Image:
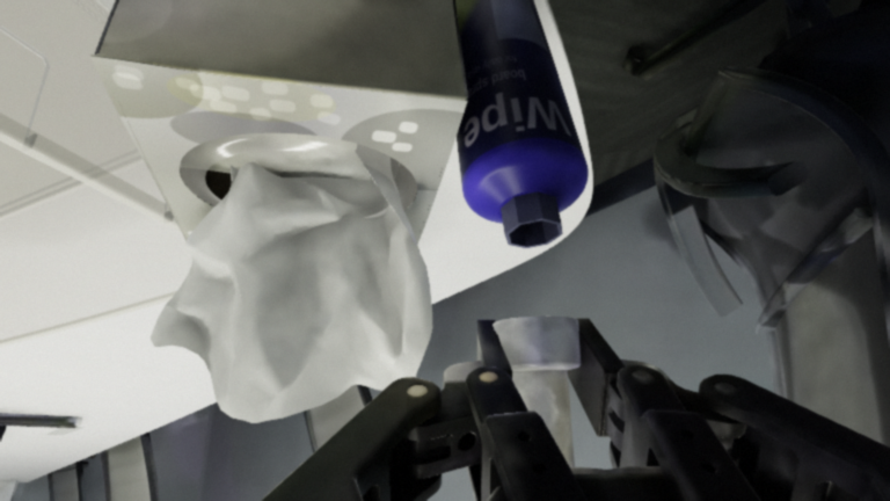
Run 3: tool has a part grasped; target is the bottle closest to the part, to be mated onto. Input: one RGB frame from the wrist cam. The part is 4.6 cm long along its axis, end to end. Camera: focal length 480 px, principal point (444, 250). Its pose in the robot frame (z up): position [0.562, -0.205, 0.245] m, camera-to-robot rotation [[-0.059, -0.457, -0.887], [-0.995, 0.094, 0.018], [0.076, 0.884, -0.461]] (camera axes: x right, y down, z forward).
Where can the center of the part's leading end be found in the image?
(534, 322)

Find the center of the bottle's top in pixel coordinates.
(534, 234)

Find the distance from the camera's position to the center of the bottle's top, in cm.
18.8 cm

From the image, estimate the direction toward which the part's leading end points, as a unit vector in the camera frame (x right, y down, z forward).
[-0.02, -0.96, 0.28]

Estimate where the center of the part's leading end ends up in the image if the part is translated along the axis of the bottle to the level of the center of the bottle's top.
(518, 228)

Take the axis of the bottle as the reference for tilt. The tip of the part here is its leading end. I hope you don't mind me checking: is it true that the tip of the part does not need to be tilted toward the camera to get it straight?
Yes

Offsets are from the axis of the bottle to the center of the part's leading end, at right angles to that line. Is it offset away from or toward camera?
Toward

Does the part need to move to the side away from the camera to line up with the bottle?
Yes

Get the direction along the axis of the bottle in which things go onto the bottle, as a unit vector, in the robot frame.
[0.00, 0.00, -1.00]

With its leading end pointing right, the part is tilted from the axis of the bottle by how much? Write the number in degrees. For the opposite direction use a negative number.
5.7

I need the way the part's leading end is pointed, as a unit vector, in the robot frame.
[0.19, -0.07, -0.98]
